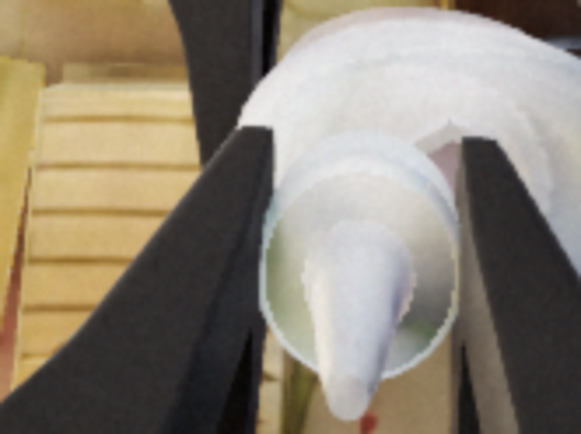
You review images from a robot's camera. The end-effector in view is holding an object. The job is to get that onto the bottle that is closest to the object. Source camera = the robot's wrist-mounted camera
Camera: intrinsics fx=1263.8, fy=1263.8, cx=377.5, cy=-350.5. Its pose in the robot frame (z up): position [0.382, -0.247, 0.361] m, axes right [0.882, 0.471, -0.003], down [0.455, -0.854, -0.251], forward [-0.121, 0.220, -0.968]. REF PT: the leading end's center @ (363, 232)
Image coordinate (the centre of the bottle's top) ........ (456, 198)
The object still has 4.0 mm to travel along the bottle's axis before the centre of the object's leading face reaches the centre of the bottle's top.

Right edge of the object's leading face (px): (460, 232)
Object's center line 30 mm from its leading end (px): (351, 363)
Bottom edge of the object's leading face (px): (362, 337)
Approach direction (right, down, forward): [0.00, 0.25, 0.97]
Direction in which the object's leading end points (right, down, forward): [0.01, 0.19, 0.98]
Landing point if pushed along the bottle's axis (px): (363, 223)

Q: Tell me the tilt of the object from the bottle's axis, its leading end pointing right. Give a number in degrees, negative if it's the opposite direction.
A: 1

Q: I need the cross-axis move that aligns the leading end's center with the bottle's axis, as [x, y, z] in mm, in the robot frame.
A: [6.2, 5.7, 0.0]

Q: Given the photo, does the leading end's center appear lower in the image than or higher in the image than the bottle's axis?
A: Lower

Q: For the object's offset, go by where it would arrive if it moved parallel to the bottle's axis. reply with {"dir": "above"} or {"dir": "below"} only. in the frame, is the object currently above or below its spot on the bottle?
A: {"dir": "below"}

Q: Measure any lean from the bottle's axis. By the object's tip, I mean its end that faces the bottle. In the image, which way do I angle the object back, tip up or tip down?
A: Tip down

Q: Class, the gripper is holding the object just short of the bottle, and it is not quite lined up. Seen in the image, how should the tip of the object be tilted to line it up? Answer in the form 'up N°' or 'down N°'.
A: down 4°

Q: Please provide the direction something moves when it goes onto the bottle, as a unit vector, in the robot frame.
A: [0.00, 0.00, -1.00]

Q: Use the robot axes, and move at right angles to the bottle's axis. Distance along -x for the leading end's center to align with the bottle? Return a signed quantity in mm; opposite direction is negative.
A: -6.2

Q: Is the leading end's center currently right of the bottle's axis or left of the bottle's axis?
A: Left

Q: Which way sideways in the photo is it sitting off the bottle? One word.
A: left
